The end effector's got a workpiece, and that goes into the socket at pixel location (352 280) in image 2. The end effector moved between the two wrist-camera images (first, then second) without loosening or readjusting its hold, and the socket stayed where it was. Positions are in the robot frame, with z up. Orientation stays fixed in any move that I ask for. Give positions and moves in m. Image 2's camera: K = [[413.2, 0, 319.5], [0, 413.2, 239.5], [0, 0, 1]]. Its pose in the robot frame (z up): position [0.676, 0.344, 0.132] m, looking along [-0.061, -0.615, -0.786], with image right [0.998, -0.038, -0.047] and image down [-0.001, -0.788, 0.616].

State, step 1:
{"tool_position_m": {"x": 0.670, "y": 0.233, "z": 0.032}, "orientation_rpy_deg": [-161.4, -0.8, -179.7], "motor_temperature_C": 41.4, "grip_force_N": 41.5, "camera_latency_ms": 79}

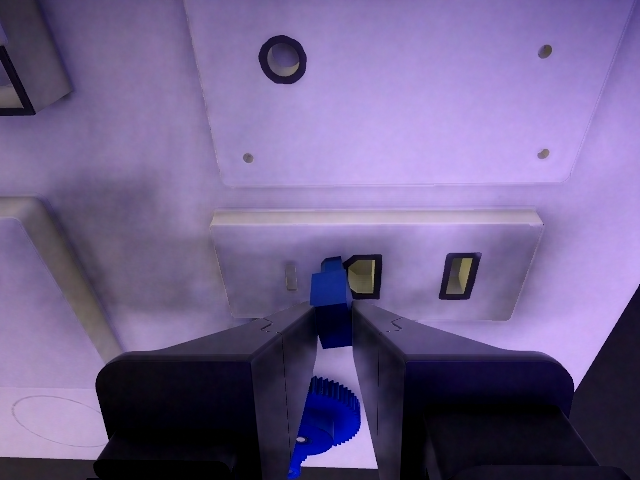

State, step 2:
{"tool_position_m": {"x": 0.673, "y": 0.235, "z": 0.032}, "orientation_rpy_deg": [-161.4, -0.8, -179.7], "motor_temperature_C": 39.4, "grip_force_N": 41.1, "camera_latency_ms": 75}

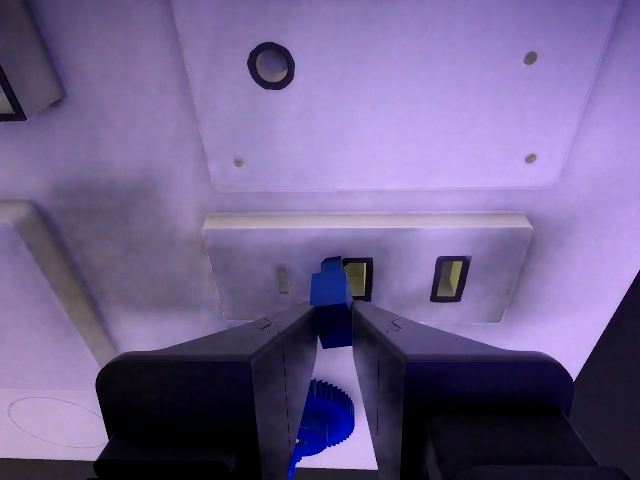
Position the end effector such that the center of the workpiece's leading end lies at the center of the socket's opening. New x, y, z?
{"x": 0.680, "y": 0.230, "z": 0.031}
